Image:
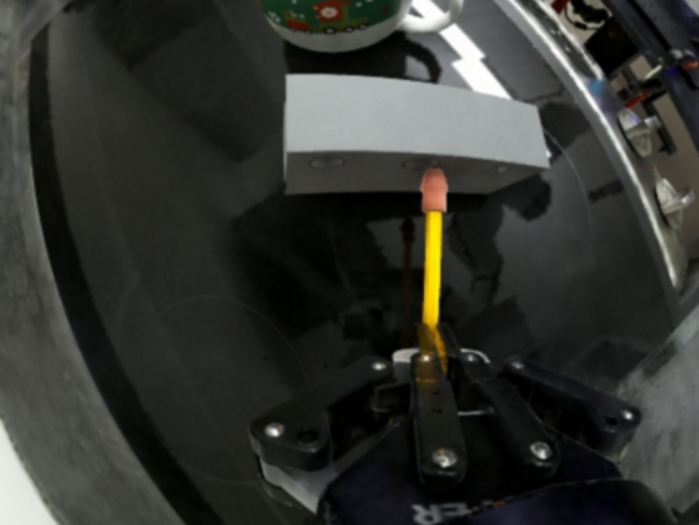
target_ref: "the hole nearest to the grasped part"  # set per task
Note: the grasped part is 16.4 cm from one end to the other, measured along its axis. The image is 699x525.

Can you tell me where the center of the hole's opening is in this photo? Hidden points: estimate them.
(421, 163)
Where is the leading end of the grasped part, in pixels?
(434, 169)
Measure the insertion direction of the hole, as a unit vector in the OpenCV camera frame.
[-0.08, -0.99, -0.06]
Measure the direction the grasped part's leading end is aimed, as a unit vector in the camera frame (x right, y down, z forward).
[0.02, -0.99, -0.12]
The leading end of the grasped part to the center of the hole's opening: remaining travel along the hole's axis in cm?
0.25 cm
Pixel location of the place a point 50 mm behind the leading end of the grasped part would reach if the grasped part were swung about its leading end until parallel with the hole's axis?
(444, 267)
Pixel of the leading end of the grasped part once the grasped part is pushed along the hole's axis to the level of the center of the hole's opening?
(433, 164)
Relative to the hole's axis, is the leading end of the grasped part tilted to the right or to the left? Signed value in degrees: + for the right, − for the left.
7
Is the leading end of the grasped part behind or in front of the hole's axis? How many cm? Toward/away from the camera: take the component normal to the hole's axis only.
Can't tell exactly from this view: probably between 0.40 cm in front and 0.60 cm behind. I'd look again from closer, or from another side.
